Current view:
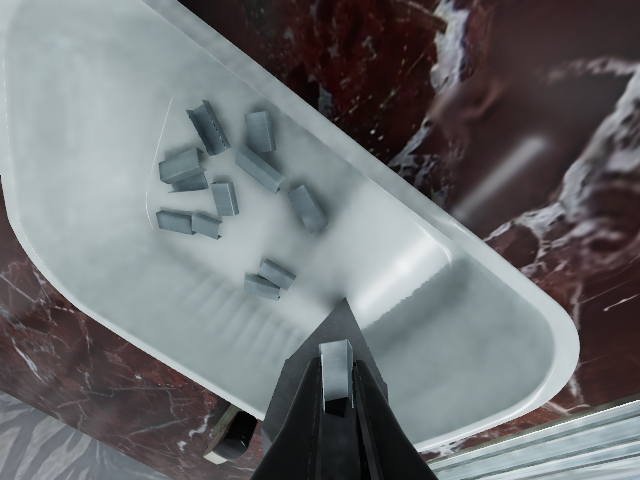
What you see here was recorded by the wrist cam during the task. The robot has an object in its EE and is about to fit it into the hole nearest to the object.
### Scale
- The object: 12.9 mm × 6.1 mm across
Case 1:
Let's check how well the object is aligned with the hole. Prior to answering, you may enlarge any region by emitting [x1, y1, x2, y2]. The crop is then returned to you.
[290, 330, 420, 460]
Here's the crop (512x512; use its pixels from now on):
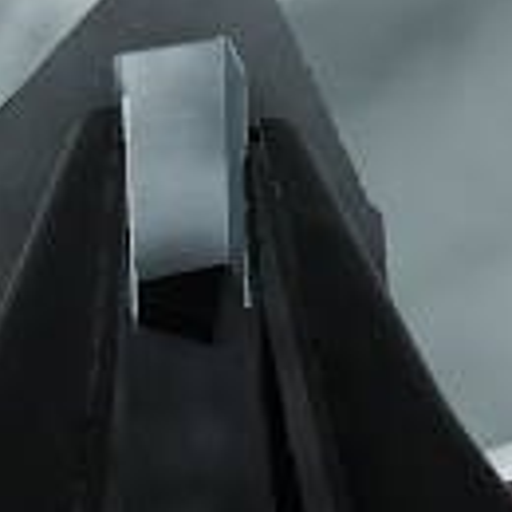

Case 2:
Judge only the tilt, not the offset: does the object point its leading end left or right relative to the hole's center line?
Right

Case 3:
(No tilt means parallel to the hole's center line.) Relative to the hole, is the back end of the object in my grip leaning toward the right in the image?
No

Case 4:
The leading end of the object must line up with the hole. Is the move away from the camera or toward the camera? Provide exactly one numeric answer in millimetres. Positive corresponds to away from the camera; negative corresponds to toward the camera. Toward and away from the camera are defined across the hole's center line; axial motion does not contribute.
+2.1

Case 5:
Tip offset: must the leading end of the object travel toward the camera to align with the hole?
No

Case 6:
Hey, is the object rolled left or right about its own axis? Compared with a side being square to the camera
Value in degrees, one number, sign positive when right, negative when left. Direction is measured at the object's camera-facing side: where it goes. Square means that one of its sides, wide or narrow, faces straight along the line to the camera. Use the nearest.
+14

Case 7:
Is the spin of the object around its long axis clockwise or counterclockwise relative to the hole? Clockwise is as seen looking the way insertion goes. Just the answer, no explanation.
Counterclockwise

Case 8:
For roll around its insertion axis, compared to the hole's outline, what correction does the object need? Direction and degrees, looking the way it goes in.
Clockwise 22°

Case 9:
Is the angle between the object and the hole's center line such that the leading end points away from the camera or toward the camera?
Toward

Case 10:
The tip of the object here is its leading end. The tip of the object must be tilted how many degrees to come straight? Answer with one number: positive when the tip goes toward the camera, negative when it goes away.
-13°

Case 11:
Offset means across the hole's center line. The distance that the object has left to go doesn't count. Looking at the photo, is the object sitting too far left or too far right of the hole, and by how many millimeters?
Too far right, 3.0 mm

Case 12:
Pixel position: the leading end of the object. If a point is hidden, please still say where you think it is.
(185, 293)

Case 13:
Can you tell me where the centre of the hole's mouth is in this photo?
(159, 286)

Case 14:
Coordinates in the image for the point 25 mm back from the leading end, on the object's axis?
(179, 100)

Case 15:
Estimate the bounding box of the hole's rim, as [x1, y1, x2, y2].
[85, 230, 229, 348]

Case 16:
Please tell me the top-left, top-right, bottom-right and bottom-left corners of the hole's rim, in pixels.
(101, 230), (229, 263), (222, 348), (85, 310)

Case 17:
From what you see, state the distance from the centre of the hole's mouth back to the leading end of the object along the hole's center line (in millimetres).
4.3 mm

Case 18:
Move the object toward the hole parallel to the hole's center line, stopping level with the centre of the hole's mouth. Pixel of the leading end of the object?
(181, 314)

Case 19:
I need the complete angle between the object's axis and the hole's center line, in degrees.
16 degrees
